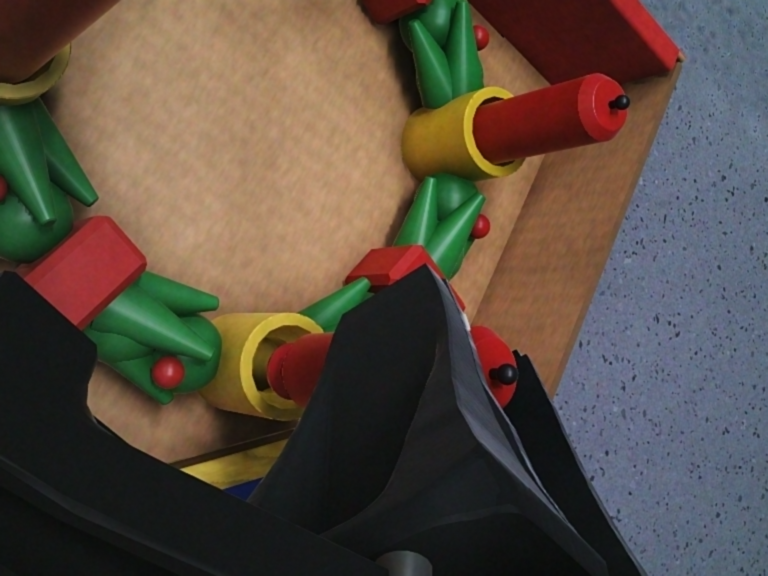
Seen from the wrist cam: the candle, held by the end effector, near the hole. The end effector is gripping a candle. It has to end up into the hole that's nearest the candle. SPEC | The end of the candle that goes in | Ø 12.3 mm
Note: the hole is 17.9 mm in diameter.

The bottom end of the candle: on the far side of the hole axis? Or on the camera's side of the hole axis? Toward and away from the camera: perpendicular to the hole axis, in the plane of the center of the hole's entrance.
Camera's side
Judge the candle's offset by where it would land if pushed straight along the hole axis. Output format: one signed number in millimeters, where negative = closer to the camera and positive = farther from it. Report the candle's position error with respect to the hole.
-2.7
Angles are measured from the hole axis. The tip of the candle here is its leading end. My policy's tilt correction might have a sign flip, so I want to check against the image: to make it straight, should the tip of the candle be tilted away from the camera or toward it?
The tip should be tilted away from the camera.
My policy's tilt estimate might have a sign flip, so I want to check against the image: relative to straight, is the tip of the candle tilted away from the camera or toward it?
The tip is tilted toward the camera.
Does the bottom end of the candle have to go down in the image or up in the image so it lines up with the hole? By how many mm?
Up, 1.0 mm
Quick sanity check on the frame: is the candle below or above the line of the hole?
Below
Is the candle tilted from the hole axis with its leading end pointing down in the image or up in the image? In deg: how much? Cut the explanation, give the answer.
Down, 2.6 deg
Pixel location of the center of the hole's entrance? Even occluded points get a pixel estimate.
[289, 366]
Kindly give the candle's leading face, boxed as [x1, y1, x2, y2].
[263, 343, 310, 399]
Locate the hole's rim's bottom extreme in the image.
[285, 408]
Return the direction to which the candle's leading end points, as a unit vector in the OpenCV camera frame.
[-0.63, 0.06, 0.77]
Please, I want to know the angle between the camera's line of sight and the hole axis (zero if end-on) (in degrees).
29.9 deg
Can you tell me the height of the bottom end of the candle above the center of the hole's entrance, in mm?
4.3 mm
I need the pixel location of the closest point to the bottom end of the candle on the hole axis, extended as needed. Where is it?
[299, 367]
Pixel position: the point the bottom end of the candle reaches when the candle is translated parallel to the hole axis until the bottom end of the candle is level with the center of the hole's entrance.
[278, 370]
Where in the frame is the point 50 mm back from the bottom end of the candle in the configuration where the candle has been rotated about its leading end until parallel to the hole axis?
[432, 385]
